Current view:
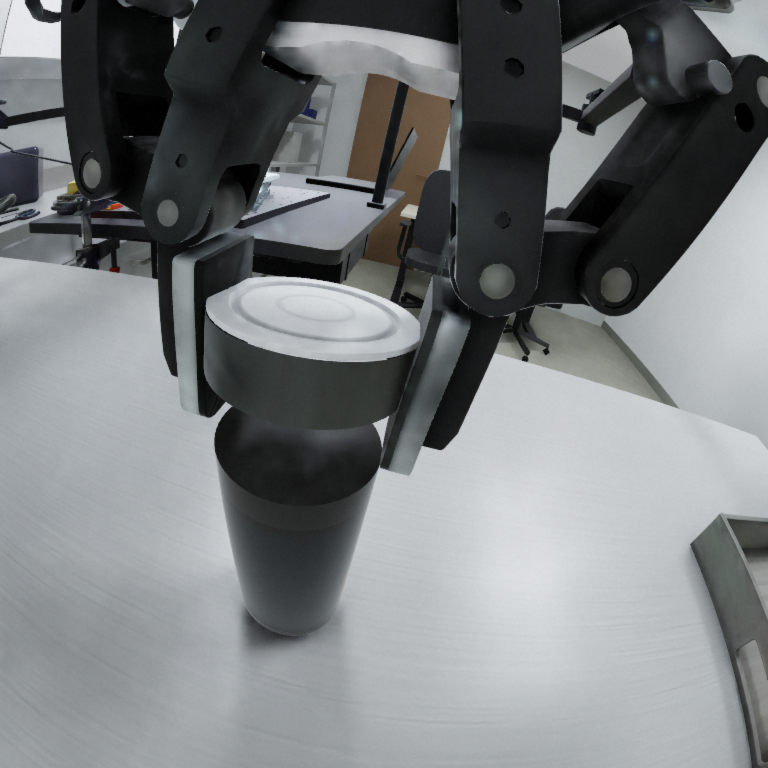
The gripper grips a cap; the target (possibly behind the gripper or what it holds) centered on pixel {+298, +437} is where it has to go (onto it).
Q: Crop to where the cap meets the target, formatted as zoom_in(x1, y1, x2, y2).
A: zoom_in(130, 280, 470, 620)
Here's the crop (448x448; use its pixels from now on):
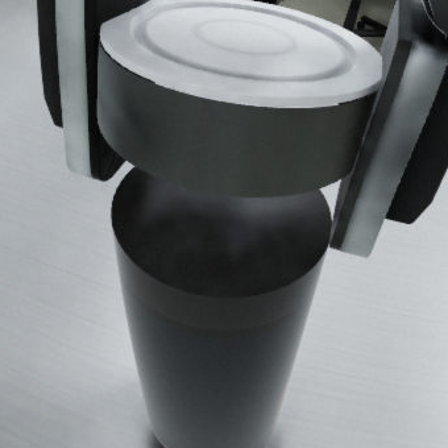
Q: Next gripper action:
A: Tilt the cap's top 5° nearer to the camera, pivoting on its lower end. Move the cap 3 mm further from the camera. Then guide it straight on.
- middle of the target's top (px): (222, 207)
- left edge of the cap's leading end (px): (102, 98)
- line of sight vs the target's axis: 47°
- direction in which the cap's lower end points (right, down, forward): [-0.22, 0.86, 0.46]
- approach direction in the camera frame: [-0.20, 0.82, 0.54]
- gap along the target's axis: 21 mm
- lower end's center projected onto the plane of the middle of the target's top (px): (223, 217)
